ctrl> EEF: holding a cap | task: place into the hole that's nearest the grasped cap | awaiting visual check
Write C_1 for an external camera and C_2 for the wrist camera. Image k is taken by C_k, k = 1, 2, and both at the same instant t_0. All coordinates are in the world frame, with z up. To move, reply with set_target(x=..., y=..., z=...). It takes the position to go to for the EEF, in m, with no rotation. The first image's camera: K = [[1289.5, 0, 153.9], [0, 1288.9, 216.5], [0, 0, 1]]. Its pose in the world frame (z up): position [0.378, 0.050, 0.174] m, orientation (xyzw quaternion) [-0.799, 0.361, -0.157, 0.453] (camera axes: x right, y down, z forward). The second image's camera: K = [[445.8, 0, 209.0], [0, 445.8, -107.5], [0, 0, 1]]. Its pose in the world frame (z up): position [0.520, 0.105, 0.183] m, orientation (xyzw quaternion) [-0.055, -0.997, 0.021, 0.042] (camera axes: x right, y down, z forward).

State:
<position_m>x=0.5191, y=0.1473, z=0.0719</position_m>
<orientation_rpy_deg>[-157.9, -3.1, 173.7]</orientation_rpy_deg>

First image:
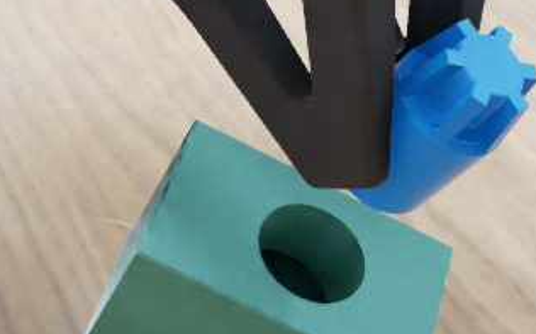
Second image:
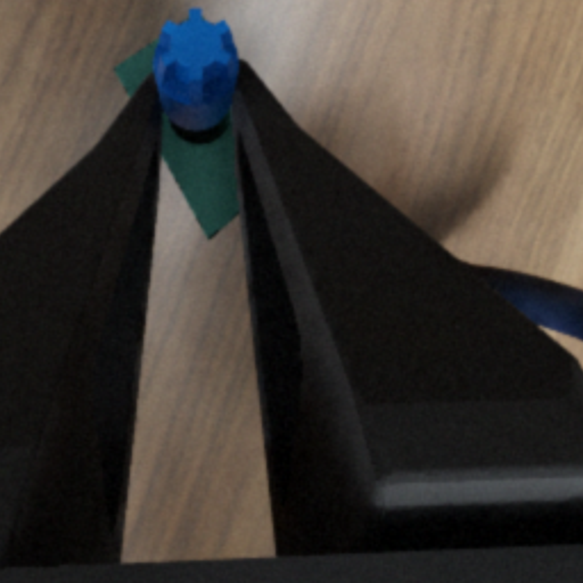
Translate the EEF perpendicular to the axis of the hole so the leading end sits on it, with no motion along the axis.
set_target(x=0.5184, y=0.1469, z=0.0717)
